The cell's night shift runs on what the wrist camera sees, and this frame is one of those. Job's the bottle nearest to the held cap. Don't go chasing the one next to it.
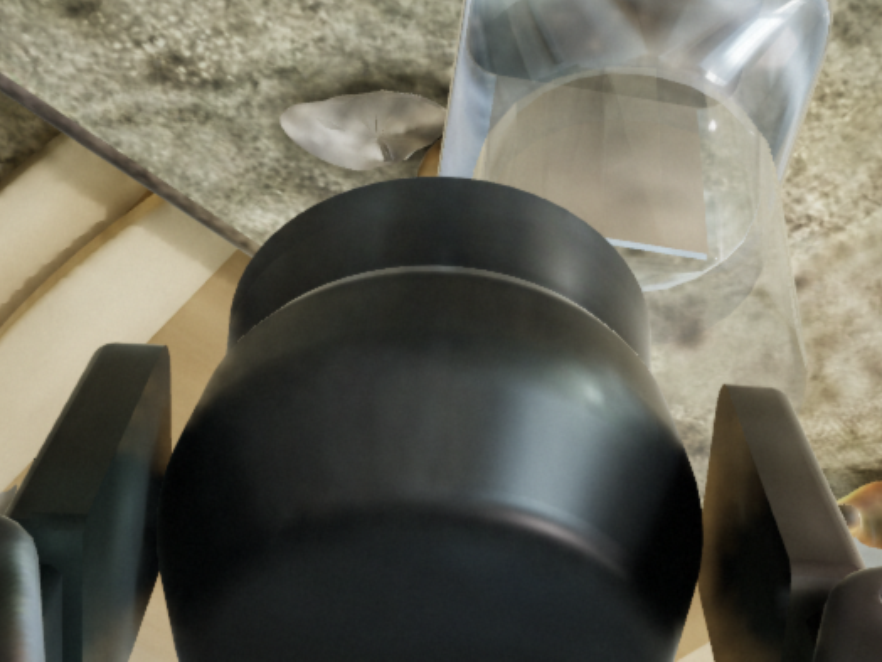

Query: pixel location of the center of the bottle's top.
(623, 393)

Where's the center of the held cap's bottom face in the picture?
(440, 343)

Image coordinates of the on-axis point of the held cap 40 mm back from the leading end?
(426, 651)

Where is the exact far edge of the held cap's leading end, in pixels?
(438, 484)

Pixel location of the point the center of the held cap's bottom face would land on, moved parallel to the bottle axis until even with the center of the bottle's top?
(446, 310)

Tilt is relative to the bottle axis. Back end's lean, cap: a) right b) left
a

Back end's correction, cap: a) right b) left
b

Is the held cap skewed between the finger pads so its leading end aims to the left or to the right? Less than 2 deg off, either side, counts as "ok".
ok

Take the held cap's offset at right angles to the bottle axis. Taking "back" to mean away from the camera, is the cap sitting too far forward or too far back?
too far forward

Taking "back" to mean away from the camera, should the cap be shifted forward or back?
back

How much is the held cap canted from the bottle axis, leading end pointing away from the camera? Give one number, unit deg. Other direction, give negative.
0
